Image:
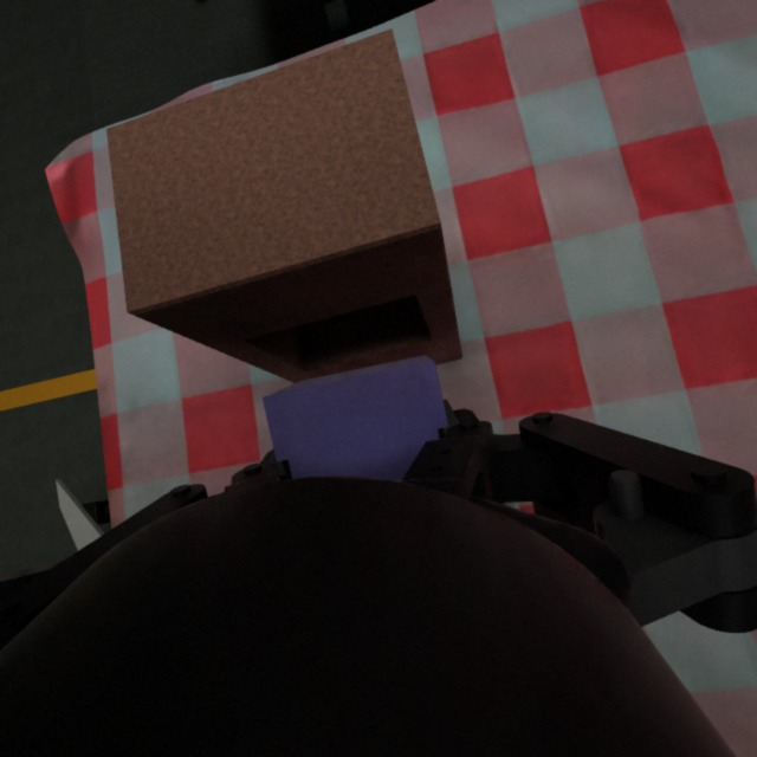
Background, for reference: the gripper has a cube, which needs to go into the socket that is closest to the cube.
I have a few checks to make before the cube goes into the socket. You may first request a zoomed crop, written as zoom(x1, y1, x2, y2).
zoom(110, 180, 490, 560)
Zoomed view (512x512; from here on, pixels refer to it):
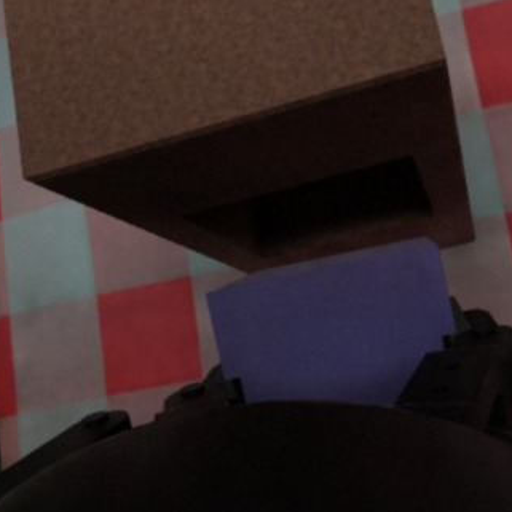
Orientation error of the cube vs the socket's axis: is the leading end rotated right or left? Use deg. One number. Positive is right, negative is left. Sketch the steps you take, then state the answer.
Leading end at (331, 259)
30 mm back along its center line: (356, 375)
If it were straight, that would be at (355, 378)
The difference has a component of 1.7 px right
At about 4.08 px/mm, that's 1.7 / 4.08 = 0.4 mm
Its rear end leans asin(0.4 / 30) = 1° that way, so its leading end points left
Answer: -1
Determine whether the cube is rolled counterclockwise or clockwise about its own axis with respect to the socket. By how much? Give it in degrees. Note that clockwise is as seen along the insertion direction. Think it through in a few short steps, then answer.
Across its leading end, its midline runs from (233, 279) to (431, 237)
Matched to the socket, that would run from (236, 278) to (431, 238)
So it's rolled about 5° clockwise
Answer: 5° clockwise
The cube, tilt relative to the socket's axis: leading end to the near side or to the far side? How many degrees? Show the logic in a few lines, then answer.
If it were straight, the cube would be seen about 77° from end-on
It's seen about 92° from end-on
Its rear end leans 92 - 77 = 15° to the far side, so its leading end points to the near side
Answer: 15° to the near side
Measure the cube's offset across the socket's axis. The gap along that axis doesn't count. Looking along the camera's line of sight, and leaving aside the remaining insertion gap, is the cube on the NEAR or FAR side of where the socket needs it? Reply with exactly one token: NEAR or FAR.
NEAR
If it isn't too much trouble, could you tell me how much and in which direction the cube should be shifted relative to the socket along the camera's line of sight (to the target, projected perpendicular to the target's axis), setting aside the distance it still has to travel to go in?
4.1 mm away from the camera
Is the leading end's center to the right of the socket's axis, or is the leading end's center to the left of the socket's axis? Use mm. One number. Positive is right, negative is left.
-0.4
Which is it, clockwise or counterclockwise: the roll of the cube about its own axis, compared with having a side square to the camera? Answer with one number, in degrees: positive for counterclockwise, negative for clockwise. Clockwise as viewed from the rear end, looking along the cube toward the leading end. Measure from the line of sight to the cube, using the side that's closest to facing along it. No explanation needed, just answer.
+6
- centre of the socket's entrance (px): (324, 216)
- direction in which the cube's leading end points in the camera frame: [-0.21, -0.98, -0.06]
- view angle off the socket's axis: 74°
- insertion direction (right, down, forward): [-0.20, -0.96, 0.20]
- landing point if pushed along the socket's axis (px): (321, 212)
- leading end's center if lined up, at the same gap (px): (333, 262)
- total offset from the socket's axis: 4.1 mm
